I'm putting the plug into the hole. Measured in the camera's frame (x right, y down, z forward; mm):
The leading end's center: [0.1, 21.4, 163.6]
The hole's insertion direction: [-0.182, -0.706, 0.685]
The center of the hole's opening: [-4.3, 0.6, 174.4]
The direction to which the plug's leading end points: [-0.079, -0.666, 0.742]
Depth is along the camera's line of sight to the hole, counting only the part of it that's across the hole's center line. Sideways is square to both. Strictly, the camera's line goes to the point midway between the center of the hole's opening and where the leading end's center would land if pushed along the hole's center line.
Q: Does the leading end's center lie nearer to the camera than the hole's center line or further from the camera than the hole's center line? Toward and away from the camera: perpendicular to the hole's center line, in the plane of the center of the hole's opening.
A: further

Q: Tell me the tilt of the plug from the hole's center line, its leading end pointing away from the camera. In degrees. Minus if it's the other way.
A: 5

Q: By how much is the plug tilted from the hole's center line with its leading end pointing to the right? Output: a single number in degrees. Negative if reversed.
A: 5
